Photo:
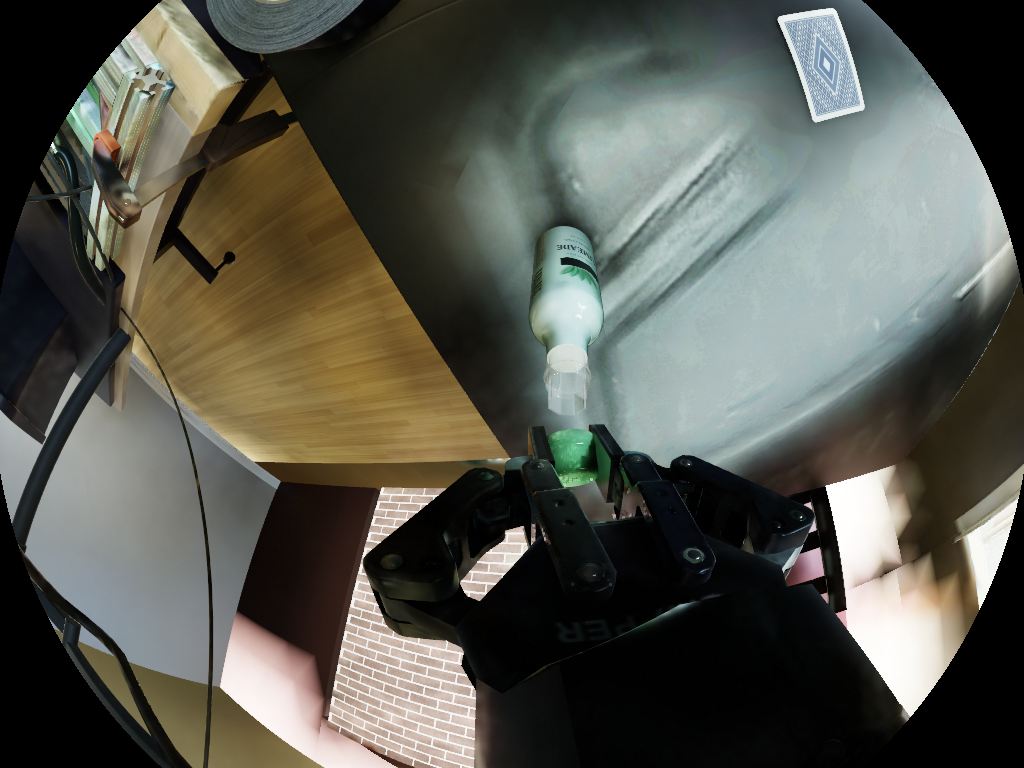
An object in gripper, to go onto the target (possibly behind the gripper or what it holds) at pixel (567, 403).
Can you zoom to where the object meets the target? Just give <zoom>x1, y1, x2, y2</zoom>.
<zoom>490, 370, 630, 510</zoom>
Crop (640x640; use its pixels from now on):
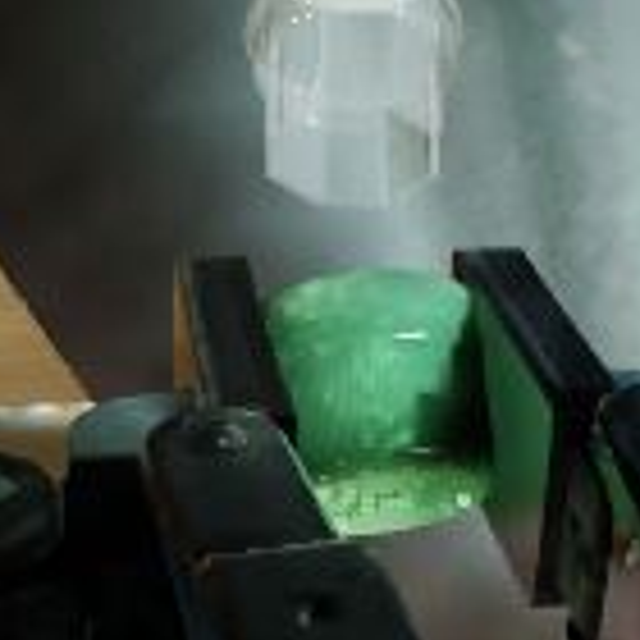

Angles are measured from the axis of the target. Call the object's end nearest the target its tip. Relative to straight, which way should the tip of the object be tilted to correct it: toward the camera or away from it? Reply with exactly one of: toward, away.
away

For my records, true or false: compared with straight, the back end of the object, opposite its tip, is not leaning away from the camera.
False

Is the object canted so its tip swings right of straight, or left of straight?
Left

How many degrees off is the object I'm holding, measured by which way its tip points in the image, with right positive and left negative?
-7.6°

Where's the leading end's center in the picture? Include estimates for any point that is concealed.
(354, 320)

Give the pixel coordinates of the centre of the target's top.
(353, 155)

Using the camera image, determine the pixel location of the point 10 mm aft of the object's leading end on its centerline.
(366, 411)

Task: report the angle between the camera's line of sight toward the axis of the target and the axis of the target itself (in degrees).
52.7

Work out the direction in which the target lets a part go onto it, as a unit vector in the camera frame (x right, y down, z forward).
[0.09, -0.76, 0.64]

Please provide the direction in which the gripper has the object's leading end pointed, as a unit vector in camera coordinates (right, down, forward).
[-0.06, -0.85, 0.53]

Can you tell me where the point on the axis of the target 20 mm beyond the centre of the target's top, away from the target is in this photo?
(353, 309)

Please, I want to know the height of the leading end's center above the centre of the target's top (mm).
21.5

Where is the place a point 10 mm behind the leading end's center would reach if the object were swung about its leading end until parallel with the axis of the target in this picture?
(353, 406)

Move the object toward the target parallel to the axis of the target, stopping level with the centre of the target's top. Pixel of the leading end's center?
(354, 153)

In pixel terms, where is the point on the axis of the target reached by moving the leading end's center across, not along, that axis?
(353, 322)
